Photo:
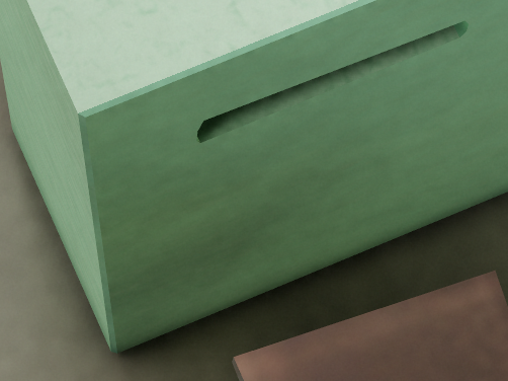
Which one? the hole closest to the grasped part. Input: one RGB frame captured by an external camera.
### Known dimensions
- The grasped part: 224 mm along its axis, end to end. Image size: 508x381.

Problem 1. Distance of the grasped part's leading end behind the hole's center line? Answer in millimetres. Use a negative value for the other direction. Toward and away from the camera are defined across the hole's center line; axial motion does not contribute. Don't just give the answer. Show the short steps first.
Leading end at (364, 314), hole at (333, 78)
Gap along the axis ≈ 27.3 mm
Pushed straight in, it lands at (266, 106)
Its miss has a component of 4.1 px toward the viewer
Scale that way ≈ 3.27 px/mm
Offset = 4.1 / 3.27 = 1.3 mm
So: -1.3
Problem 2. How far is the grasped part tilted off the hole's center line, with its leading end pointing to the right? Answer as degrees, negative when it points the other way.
5
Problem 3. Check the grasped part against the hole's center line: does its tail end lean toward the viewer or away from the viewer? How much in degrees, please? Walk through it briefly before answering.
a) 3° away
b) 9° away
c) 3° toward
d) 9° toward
If it were straight, the grasped part would be seen about 71° from end-on
It's seen about 74° from end-on
Its tail end leans 74 - 71 = 3° away from the viewer, so its leading end points toward the viewer
So: a
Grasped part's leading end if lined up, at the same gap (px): (432, 286)
